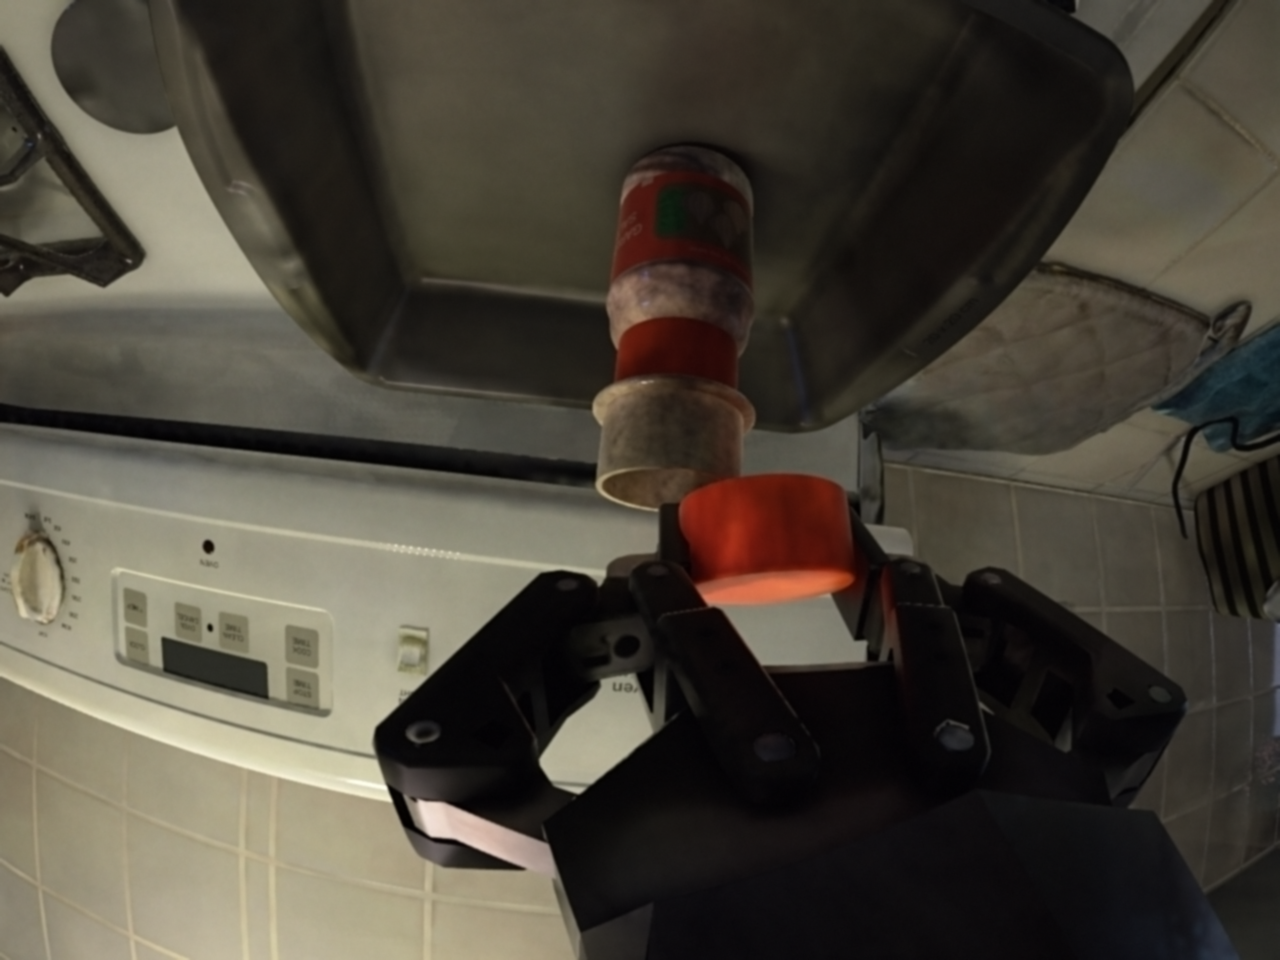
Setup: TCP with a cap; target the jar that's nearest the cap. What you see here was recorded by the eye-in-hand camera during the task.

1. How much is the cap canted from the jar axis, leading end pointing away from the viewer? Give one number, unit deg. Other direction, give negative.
2
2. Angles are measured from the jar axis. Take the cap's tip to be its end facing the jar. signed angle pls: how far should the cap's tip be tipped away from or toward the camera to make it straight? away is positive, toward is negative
-2°
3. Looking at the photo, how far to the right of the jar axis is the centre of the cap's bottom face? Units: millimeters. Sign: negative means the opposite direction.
24.8
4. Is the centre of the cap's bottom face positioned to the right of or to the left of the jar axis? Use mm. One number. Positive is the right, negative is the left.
24.8
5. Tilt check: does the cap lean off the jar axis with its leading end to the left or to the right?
left
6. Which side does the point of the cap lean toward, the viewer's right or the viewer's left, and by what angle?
The viewer's left, 5°
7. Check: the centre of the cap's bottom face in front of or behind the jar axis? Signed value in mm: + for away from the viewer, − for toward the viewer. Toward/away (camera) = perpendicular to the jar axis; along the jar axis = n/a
-1.7
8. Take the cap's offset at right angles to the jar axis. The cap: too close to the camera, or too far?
Too close
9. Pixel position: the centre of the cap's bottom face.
[763, 504]
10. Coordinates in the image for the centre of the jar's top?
[668, 493]
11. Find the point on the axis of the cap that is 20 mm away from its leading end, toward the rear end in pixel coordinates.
[768, 580]
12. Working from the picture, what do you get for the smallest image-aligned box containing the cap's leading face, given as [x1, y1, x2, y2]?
[679, 472, 846, 528]
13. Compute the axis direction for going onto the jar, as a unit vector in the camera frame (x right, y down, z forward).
[0.07, -0.94, 0.33]
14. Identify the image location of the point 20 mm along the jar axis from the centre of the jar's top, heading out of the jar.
[663, 567]
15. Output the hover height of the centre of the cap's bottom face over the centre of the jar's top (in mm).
2.6 mm
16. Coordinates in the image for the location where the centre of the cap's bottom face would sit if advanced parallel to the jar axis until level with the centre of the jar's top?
[763, 494]
